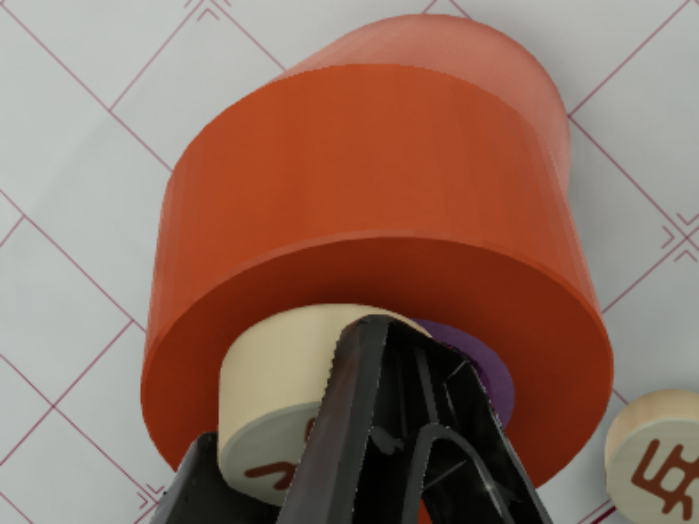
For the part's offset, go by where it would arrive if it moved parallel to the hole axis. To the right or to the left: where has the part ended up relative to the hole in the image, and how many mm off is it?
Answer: To the left, 5.0 mm
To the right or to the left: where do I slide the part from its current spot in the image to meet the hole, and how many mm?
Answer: To the right, 5.0 mm
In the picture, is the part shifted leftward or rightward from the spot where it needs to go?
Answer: It's shifted leftward.
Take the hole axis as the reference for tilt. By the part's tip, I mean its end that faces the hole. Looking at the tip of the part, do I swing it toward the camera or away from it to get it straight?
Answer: Away
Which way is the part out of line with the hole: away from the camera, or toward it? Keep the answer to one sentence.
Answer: It is out of line toward the camera.
